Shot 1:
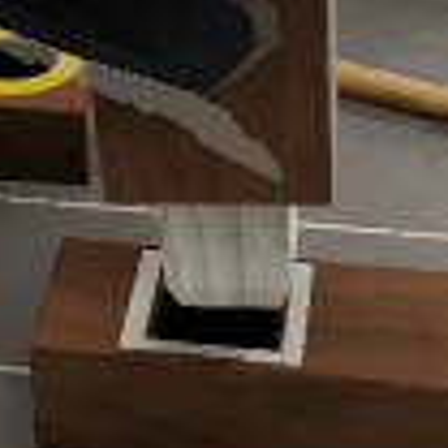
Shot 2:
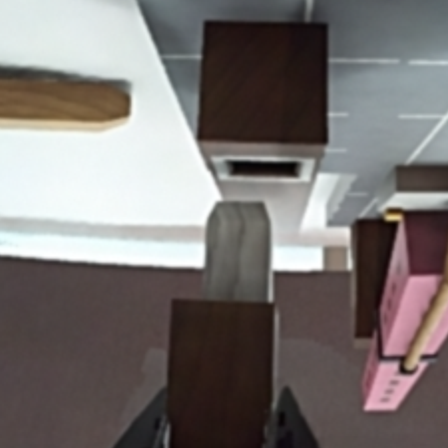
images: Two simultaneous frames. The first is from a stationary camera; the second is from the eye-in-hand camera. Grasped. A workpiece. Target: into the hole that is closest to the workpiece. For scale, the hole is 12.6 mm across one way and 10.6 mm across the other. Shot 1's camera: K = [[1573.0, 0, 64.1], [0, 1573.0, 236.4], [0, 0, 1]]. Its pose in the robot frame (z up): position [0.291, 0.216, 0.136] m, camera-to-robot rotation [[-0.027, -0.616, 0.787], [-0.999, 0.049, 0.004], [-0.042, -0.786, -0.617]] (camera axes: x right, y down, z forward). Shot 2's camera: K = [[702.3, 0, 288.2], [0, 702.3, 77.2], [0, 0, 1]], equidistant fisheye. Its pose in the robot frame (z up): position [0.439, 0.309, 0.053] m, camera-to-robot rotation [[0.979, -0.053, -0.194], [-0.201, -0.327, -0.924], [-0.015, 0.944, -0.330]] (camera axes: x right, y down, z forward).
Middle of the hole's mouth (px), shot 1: (218, 304)
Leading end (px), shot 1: (234, 282)
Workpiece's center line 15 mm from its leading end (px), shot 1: (225, 157)
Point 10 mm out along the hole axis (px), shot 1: (220, 227)
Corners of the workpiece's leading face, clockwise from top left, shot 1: (185, 254), (290, 255), (286, 311), (176, 309)
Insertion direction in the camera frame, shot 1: [0.04, 0.79, 0.62]
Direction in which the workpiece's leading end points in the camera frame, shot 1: [0.12, 0.79, 0.61]
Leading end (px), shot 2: (242, 208)
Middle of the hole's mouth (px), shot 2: (263, 169)
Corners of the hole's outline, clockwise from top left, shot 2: (225, 160), (300, 161), (297, 178), (230, 177)
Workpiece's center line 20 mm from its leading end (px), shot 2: (237, 331)
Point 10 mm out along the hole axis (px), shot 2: (262, 231)
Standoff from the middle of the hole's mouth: 6 mm
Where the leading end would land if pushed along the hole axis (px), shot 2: (243, 171)
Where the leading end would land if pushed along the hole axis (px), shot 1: (232, 328)
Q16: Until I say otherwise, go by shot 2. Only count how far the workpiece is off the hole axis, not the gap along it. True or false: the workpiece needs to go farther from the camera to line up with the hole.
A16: False
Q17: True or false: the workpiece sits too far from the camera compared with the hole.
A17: True
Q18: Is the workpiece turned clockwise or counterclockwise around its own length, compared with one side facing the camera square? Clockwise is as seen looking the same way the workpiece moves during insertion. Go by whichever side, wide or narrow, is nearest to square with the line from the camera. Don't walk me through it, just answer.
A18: Counterclockwise
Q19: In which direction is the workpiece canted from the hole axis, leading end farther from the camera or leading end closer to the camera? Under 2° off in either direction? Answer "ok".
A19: Farther
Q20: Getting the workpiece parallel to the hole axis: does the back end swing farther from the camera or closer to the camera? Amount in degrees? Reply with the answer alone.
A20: 4° farther
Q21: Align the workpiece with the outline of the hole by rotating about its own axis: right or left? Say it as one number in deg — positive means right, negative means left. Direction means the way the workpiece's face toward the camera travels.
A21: 2
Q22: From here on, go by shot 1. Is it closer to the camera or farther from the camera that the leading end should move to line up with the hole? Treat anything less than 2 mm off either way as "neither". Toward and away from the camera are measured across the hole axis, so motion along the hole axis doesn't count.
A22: Farther
